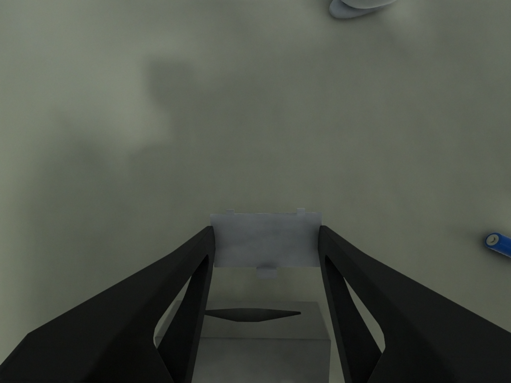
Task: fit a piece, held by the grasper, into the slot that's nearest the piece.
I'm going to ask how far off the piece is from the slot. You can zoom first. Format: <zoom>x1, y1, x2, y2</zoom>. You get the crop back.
<zoom>130, 103, 410, 383</zoom>
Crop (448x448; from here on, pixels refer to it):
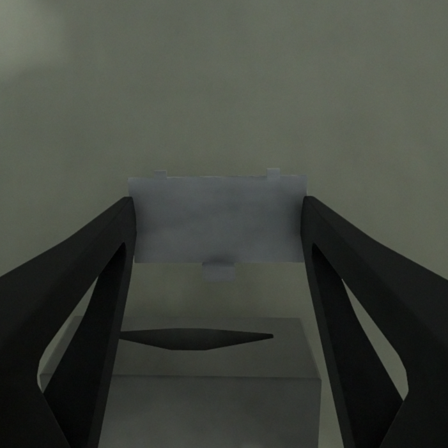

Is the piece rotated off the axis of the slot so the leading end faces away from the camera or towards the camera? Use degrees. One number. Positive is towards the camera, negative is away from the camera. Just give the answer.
-1

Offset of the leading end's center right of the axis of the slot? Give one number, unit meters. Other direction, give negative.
0.0113

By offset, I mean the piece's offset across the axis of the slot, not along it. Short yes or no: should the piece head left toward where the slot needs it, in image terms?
Yes

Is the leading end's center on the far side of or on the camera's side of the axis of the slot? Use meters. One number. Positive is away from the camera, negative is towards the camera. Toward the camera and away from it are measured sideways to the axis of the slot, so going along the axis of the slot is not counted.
-0.0059
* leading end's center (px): (218, 277)
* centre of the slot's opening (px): (188, 338)
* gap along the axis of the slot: 0.0292 m
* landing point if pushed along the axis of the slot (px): (220, 350)
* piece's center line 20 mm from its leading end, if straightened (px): (217, 223)
